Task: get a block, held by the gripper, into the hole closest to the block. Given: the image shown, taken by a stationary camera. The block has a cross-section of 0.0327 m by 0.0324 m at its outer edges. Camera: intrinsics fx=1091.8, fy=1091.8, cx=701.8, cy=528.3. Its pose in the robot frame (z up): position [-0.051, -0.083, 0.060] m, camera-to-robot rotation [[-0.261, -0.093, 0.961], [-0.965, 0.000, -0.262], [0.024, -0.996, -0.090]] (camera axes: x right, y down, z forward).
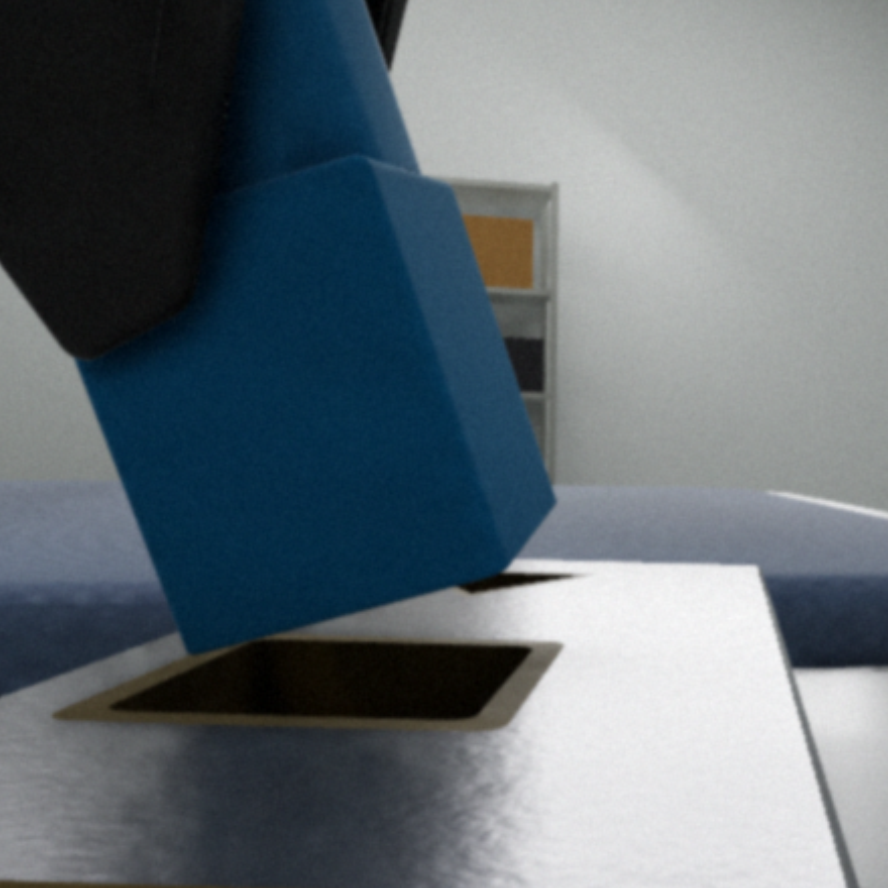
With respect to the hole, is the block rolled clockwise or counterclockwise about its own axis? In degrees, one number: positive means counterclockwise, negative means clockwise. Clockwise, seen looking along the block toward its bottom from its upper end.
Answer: -2

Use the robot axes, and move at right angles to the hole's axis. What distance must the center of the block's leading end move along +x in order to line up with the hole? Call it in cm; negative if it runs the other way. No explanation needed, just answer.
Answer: -0.18

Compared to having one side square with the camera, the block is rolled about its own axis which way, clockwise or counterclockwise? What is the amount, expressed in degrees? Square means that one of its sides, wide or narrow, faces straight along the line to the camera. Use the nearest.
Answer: clockwise, 21°

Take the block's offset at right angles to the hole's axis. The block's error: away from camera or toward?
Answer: Away from the camera.

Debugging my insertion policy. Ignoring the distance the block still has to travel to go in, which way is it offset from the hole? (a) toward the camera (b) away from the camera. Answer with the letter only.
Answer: b

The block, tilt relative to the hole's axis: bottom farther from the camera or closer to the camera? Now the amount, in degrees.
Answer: farther, 2°

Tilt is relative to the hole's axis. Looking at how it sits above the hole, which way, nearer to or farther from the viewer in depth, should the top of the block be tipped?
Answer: Away from the viewer

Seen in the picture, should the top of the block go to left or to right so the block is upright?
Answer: right

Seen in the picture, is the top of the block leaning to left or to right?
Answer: left

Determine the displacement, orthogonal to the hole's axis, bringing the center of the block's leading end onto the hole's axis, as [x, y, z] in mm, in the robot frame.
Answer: [-1.8, 4.5, 0.0]

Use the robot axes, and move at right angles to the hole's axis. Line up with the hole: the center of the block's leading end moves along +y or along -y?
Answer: +y

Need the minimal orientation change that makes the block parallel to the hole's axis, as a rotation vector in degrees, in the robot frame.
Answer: [18, 3, 0]

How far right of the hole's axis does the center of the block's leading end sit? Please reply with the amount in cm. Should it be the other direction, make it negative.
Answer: 0.46

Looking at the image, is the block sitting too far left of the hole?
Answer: No

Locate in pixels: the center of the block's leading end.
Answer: (393, 571)

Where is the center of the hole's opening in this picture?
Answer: (348, 673)

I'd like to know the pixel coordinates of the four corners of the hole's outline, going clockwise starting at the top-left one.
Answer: (98, 710), (257, 638), (535, 646), (472, 720)

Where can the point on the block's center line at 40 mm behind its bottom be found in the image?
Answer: (261, 197)

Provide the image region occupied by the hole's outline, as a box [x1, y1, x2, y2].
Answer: [98, 638, 535, 720]

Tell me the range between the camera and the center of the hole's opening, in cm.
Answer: 12.2 cm

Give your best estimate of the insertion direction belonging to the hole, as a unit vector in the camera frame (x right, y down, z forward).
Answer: [-0.02, 1.00, 0.09]

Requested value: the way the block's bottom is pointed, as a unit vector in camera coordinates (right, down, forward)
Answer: [0.27, 0.94, 0.21]

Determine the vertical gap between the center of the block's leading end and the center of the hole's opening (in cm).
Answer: 1.06 cm

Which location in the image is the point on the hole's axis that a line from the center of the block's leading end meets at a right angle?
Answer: (348, 573)

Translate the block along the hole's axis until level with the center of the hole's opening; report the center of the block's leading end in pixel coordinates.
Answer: (393, 668)

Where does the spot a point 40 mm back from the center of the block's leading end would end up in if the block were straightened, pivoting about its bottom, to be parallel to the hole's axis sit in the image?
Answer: (392, 190)
